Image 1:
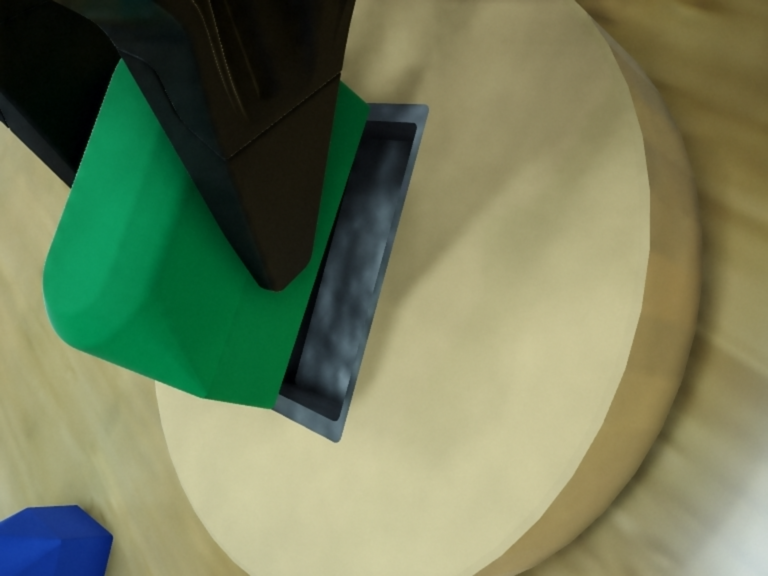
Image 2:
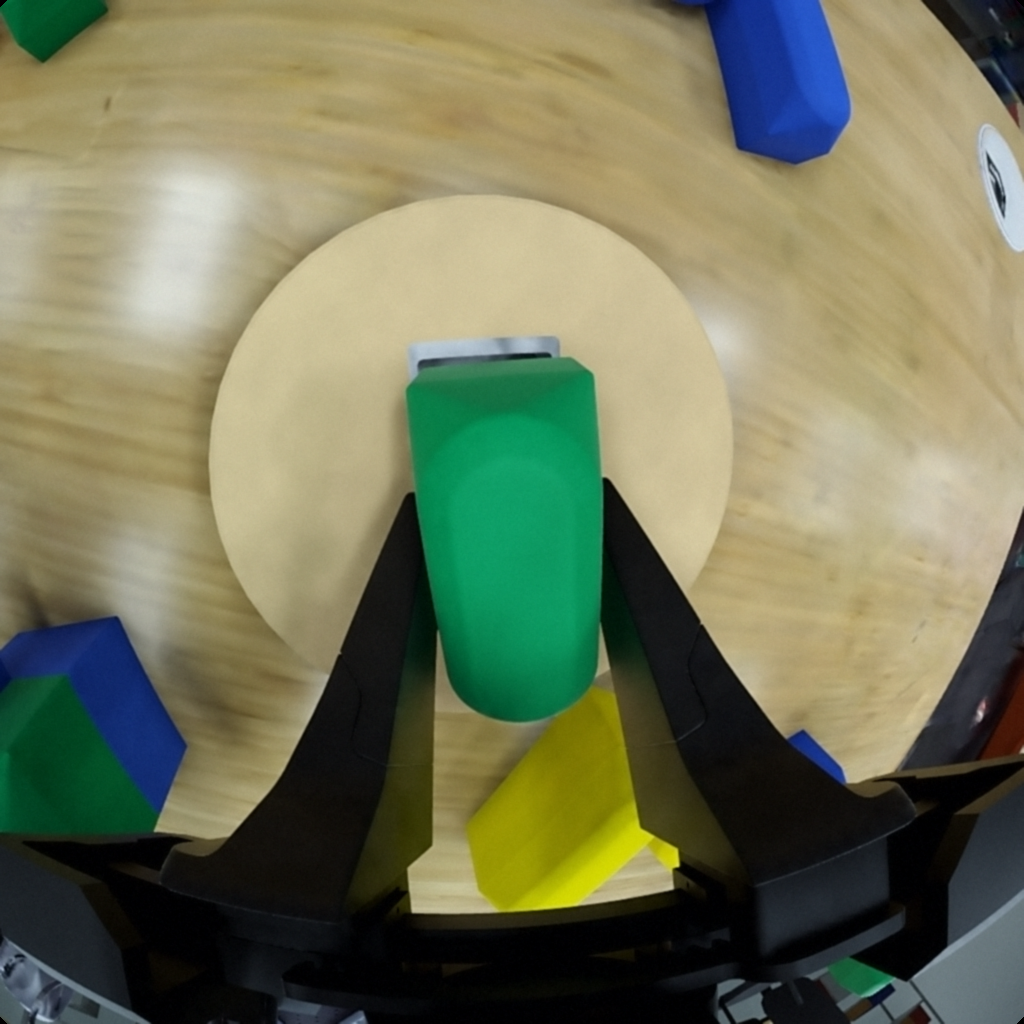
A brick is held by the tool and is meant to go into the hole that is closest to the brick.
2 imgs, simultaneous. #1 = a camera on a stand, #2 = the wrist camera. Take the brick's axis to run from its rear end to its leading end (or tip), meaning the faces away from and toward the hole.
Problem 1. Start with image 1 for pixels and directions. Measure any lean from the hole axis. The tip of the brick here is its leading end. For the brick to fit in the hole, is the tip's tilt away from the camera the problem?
Yes
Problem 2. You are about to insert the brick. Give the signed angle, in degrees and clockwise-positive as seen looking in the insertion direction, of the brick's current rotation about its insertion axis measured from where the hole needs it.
-2°
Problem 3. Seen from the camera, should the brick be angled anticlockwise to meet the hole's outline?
No
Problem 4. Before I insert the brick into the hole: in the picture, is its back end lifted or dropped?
Lifted
